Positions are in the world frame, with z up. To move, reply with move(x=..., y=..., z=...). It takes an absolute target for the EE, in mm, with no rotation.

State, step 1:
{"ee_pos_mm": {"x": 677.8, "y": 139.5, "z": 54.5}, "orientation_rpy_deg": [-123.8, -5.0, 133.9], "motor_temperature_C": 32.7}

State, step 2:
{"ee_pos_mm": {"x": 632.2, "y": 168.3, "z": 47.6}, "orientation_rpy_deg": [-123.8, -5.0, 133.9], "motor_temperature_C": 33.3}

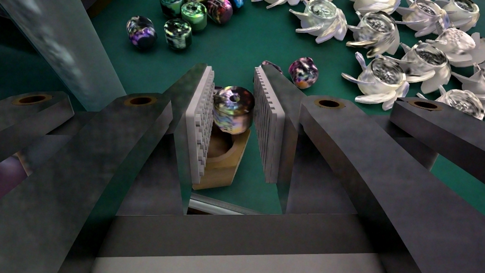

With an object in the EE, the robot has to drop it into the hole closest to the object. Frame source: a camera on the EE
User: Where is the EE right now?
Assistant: {"x": 632.2, "y": 168.3, "z": 47.6}
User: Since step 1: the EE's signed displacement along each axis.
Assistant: {"x": -45.6, "y": 28.8, "z": -6.9}
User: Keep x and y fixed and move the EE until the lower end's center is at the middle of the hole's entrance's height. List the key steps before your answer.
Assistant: Now at {"x": 632.2, "y": 168.3, "z": 47.6}
Move by {"x": 0.0, "y": 0.0, "z": -2.8}
x: 632.2 + 0.0 = 632.2
y: 168.3 + 0.0 = 168.3
z: 47.6 - 2.8 = 44.8
Answer: move(x=632.2, y=168.3, z=44.8)
